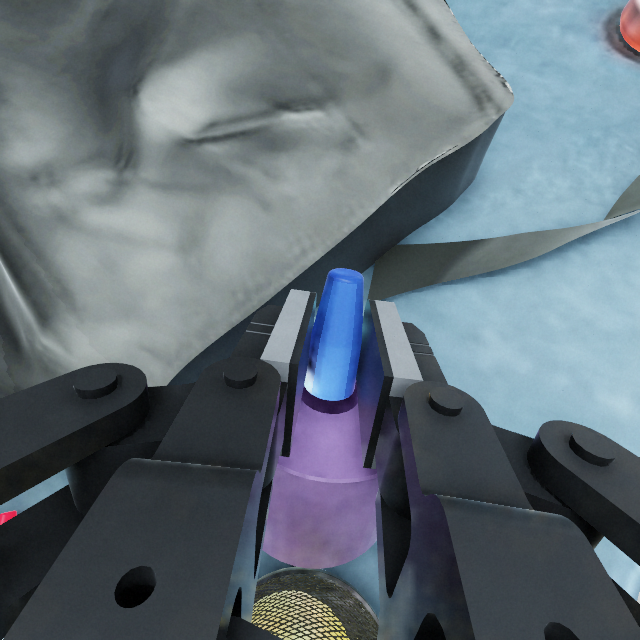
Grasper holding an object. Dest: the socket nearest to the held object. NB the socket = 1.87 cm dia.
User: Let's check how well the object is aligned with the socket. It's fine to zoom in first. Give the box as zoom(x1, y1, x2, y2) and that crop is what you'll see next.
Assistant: zoom(200, 240, 460, 500)
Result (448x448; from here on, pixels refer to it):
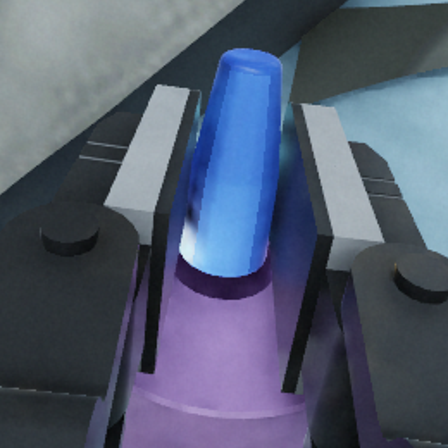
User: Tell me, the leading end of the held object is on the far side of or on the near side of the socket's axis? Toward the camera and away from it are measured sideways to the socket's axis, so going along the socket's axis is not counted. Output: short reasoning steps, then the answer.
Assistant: Leading end at (222, 250), socket at (222, 257)
Gap along the axis ≈ 4.0 mm
Pushed straight in, it lands at (219, 268)
Its miss has a component of 11.0 px to the near side
Scale that way ≈ 4.18 px/mm
Offset = 11.0 / 4.18 = 2.6 mm
Answer: near side
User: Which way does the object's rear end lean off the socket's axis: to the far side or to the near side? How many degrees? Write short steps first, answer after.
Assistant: If it were straight, the object would be seen about 47° from end-on
It's seen about 55° from end-on
Its rear end leans 55 - 47 = 8° to the far side, so its leading end points to the near side
Answer: far side, 8 degrees
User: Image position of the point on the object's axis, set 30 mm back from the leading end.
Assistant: (249, 79)
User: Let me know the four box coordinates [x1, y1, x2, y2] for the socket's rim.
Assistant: [167, 221, 276, 300]
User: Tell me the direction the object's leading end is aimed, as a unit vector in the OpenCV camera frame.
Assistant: [-0.12, 0.90, 0.41]
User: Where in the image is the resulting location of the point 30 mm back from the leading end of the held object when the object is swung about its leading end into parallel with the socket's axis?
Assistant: (250, 92)
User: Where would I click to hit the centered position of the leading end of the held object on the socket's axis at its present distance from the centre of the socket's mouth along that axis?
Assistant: (225, 240)
